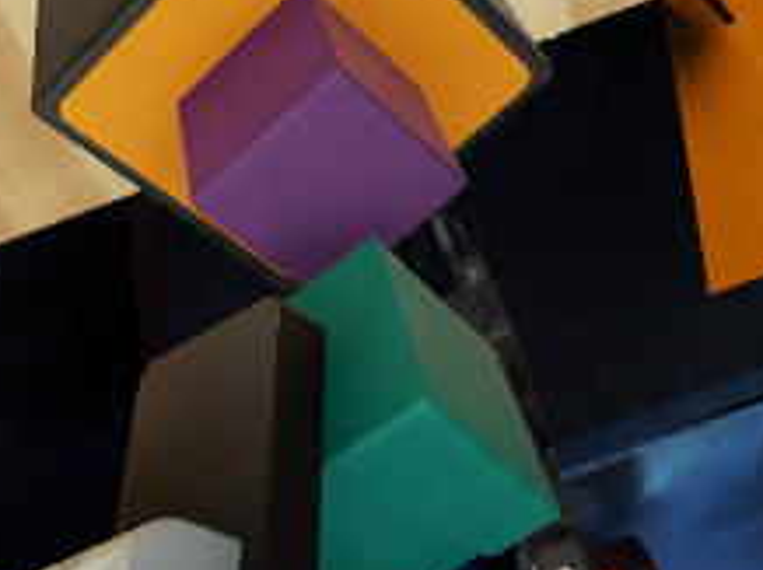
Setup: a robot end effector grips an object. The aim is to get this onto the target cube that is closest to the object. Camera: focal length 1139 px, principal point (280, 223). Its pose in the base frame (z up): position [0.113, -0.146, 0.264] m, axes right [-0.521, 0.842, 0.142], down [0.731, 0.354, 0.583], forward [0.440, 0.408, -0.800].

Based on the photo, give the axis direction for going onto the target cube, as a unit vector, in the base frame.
[0.00, 0.00, -1.00]
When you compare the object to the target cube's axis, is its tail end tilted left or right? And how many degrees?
Left, 0.9°
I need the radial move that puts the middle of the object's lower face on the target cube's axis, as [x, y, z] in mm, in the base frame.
[-9.7, -5.6, 0.0]
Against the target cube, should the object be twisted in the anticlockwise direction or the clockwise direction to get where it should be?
anticlockwise
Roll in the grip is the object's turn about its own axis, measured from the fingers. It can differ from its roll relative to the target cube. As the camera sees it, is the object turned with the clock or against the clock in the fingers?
with
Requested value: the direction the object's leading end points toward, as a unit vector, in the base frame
[-0.02, 0.00, -1.00]
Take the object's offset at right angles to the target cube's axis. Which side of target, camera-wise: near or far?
Far.
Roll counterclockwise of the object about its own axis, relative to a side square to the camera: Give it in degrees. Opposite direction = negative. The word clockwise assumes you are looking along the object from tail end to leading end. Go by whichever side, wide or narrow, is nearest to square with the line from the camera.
26.8
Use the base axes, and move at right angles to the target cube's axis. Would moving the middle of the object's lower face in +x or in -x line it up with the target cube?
-x
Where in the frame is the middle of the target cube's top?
(331, 195)
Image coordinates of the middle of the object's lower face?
(351, 352)
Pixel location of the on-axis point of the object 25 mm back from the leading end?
(396, 525)
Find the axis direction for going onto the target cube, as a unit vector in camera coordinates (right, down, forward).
[-0.14, -0.58, 0.80]
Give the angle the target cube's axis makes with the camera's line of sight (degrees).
36.2°
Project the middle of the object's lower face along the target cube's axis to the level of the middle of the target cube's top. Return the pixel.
(326, 267)
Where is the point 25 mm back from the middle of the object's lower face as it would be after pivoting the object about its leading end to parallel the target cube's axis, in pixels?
(399, 521)
